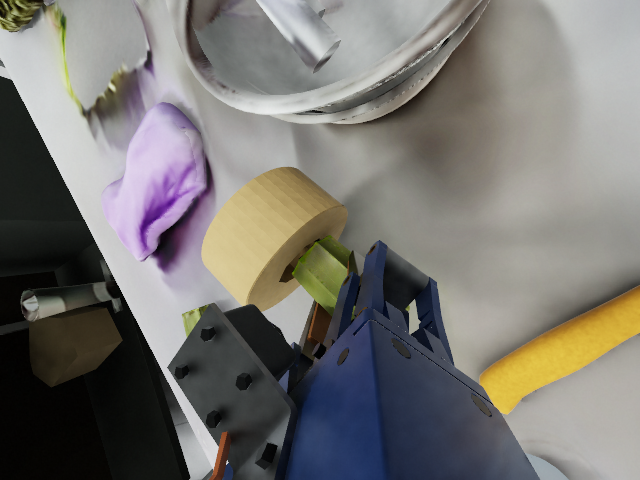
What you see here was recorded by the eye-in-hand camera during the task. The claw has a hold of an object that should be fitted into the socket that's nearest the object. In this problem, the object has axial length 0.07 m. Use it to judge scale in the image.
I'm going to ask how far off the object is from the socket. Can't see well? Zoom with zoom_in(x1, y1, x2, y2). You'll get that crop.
zoom_in(270, 190, 380, 300)
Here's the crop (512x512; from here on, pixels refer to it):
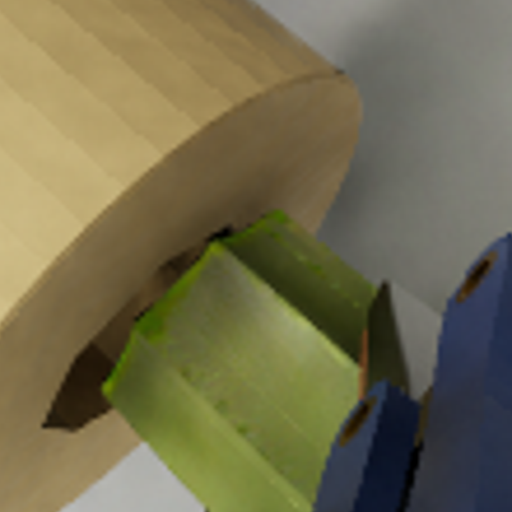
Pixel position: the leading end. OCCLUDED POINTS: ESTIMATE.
(196, 307)
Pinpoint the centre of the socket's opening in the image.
(148, 335)
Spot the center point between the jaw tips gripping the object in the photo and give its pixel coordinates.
(353, 441)
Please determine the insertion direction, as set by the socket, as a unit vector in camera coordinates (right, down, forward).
[-0.72, -0.63, 0.28]
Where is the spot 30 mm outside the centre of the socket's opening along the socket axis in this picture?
(292, 468)
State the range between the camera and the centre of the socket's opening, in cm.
20.4 cm
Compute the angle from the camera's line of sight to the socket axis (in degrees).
74.1
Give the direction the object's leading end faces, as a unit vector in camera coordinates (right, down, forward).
[-0.70, -0.64, 0.32]
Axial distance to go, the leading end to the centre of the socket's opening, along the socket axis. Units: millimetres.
3.6 mm
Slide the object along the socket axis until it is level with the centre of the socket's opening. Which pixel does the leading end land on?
(179, 291)
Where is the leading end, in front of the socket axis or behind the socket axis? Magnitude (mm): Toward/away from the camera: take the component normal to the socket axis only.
Hard to tell from this view: probably between 13.0 mm in front and 1.0 mm in front. I'd look again from closer, or from another side.
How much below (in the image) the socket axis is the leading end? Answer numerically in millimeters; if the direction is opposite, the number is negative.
-8.1
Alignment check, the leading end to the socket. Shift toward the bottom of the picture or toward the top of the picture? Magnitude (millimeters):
8.1 mm down
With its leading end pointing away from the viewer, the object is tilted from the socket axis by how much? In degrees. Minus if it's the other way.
2.6
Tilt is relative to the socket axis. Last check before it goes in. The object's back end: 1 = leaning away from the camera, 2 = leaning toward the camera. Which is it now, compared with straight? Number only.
2
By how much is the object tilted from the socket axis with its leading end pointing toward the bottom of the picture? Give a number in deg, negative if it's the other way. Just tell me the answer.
-1.4
